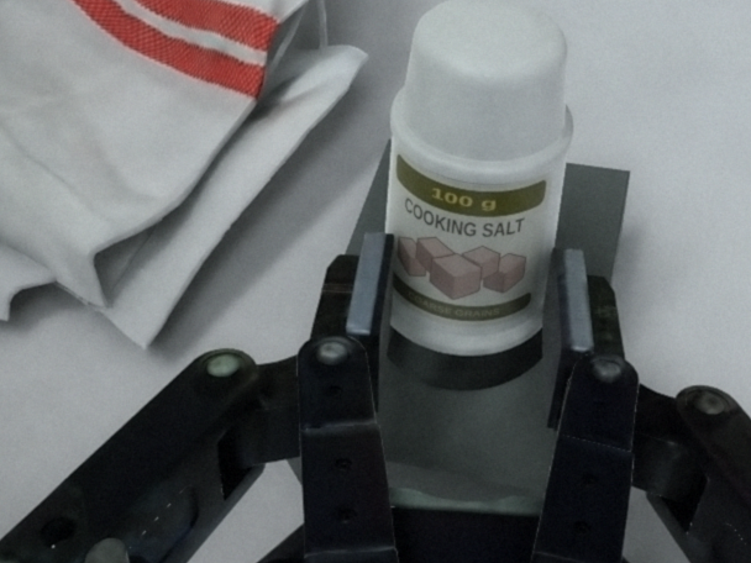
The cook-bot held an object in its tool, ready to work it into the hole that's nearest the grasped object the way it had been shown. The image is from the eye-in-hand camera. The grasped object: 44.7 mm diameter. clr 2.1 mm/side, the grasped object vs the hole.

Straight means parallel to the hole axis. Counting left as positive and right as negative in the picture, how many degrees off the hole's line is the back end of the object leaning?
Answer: -9°
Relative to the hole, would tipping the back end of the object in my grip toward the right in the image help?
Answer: No
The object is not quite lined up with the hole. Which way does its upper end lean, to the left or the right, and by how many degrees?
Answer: To the right, 9°
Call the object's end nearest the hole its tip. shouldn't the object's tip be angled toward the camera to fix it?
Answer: no
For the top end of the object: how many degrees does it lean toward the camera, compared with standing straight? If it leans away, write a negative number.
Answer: -9°
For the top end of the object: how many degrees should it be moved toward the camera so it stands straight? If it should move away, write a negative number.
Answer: +9°
